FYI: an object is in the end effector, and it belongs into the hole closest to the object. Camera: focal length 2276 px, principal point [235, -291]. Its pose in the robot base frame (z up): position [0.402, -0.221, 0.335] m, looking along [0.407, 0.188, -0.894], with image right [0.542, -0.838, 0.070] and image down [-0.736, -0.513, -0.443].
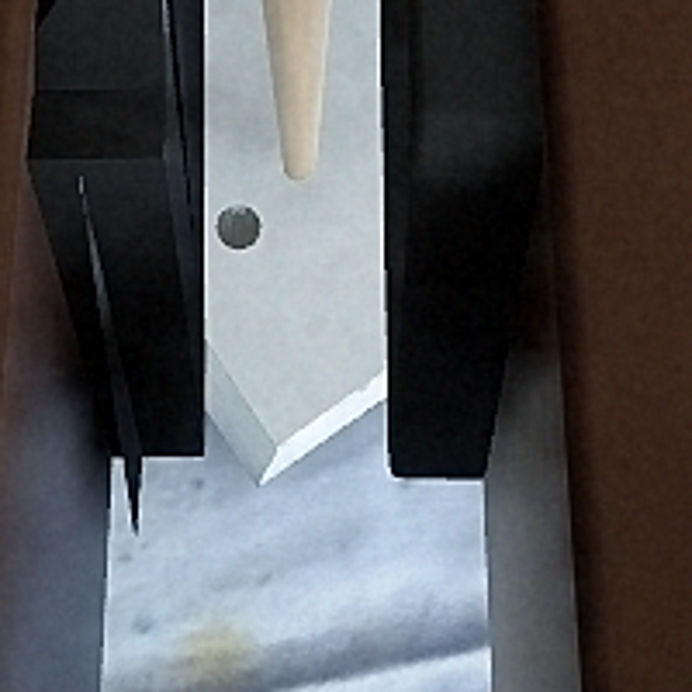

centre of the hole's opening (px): [238, 227]
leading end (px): [299, 167]
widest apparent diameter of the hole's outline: 46 px
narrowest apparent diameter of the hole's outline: 44 px
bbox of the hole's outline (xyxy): [216, 205, 260, 249]
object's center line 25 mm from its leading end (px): [299, 135]
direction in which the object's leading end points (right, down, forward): [0.03, 0.35, 0.94]
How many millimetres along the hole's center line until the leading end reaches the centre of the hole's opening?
Hard to tell when looking along the axis: probably 1 to 33 mm. A look from the side would settle it.
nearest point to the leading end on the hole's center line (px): [241, 216]
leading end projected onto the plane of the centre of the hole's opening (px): [295, 178]
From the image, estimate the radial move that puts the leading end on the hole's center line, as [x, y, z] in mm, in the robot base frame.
[-9.8, 2.8, 0.0]
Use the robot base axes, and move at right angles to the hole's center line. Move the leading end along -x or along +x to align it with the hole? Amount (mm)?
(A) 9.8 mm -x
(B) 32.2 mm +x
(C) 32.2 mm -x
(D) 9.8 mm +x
A
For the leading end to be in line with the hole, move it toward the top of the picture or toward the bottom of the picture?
down
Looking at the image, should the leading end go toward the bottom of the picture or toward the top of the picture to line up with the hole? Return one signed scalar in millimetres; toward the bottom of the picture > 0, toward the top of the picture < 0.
6.7
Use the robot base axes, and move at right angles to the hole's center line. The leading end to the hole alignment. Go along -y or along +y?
+y
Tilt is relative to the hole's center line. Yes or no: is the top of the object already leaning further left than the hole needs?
yes
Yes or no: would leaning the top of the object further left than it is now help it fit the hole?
no
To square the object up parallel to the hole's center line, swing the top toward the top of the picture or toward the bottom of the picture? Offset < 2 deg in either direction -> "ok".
up
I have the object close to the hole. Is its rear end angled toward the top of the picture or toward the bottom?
Bottom
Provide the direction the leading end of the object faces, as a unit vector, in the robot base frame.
[0.14, -0.03, -0.99]
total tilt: 8 deg
